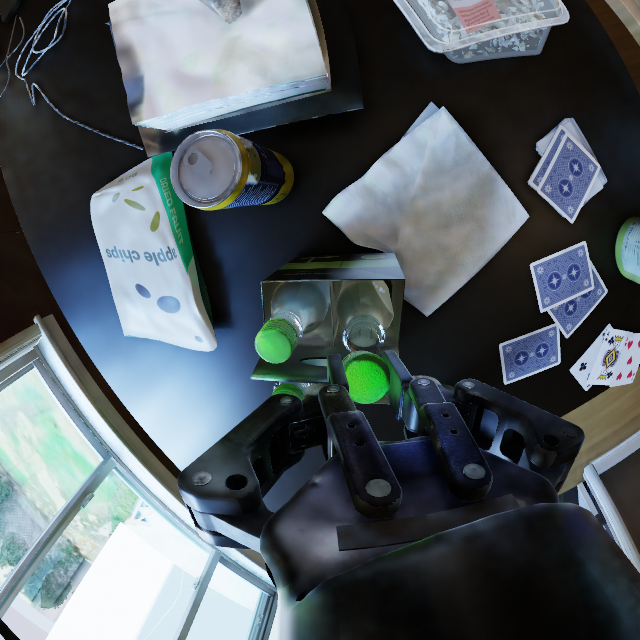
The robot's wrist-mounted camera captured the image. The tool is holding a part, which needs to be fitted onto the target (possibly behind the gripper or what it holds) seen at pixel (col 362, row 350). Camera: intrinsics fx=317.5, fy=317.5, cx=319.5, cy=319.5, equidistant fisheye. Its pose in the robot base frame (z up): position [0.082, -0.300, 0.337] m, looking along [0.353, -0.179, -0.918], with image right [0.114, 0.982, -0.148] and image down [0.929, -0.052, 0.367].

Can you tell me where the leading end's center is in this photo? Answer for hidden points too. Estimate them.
[360, 374]

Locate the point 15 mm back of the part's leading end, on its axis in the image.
[366, 378]

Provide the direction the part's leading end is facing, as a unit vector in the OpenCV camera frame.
[-0.05, 0.03, 1.00]

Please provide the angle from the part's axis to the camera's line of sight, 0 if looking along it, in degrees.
13°

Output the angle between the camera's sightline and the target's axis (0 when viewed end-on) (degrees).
27°

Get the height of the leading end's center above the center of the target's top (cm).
2.69 cm

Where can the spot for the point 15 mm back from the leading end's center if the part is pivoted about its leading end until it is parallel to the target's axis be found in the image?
[359, 389]

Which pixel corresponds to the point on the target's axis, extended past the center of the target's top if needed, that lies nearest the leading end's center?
[361, 373]

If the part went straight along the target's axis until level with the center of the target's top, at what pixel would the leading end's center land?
[362, 351]

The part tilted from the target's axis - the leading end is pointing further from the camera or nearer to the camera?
Further

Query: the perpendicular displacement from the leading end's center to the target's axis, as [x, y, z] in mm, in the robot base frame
[-0.5, 0.4, 0.0]

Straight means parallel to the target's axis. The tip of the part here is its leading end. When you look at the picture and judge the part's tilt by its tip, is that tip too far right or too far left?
The tip is too far left.

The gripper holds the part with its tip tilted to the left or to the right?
The tip is tilted to the left.

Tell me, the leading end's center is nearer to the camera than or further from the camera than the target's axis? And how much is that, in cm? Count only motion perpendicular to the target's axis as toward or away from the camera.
Further, 0.05 cm

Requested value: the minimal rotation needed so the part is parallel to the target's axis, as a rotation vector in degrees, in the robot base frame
[13, 22, 0]
